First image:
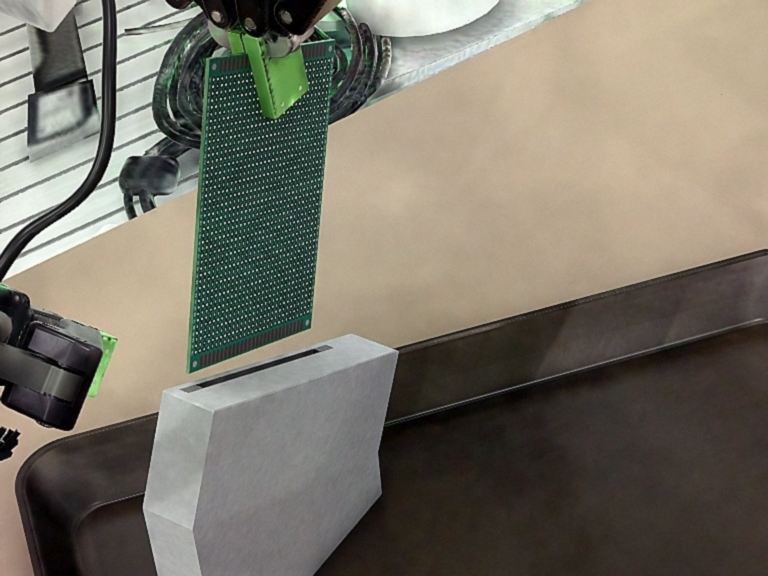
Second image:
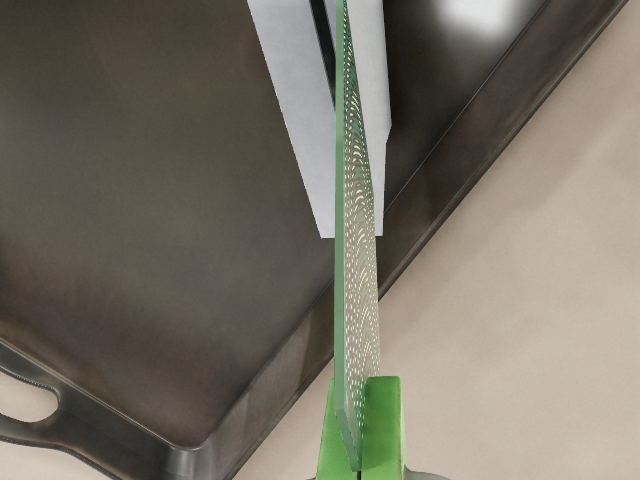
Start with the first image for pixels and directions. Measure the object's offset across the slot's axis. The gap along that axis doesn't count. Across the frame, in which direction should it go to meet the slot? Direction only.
right

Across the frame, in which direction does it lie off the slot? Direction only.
left

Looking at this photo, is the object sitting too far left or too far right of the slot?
It's sitting too far left.

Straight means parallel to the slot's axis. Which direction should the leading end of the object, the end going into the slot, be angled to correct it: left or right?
left

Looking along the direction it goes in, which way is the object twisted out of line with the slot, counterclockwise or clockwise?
It's twisted 2° clockwise out of line.

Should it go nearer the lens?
Yes
